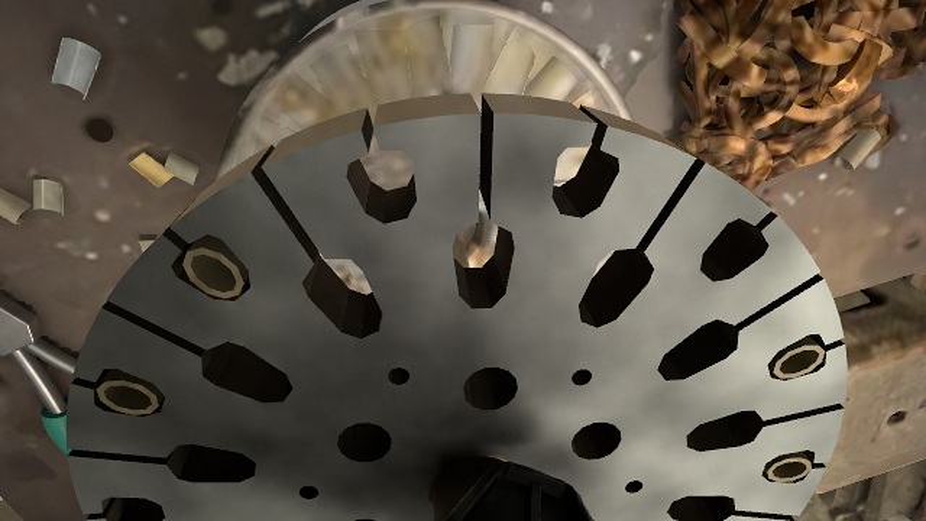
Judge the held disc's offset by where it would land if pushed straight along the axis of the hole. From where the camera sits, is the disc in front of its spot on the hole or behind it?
behind
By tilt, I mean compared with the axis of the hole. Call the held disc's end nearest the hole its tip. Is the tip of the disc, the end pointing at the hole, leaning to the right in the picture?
Yes
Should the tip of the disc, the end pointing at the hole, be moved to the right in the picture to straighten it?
No
